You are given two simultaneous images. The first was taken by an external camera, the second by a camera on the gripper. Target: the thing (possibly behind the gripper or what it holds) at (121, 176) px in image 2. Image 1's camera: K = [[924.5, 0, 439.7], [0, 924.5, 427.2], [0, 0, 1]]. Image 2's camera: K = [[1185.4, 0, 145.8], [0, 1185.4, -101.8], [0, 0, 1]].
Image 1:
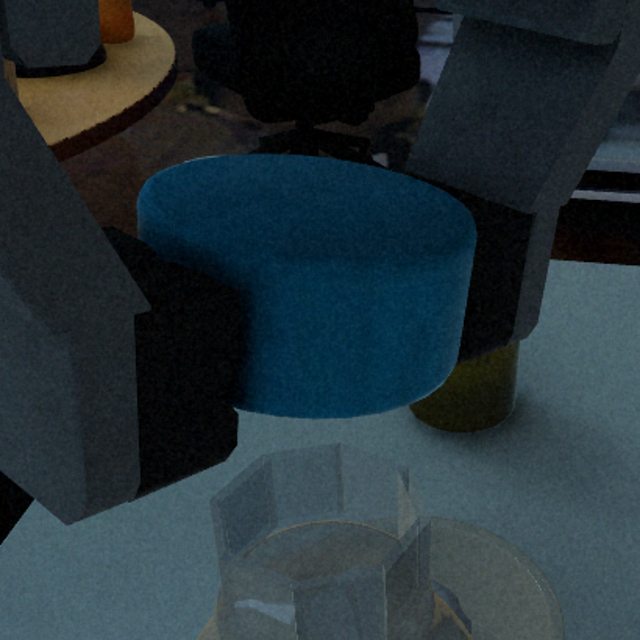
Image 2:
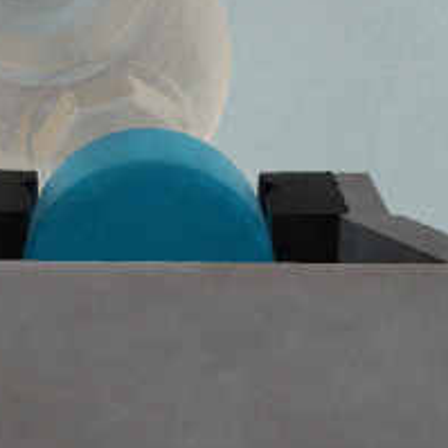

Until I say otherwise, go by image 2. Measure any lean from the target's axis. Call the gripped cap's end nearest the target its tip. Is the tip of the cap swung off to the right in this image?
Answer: Yes.

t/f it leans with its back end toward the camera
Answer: true
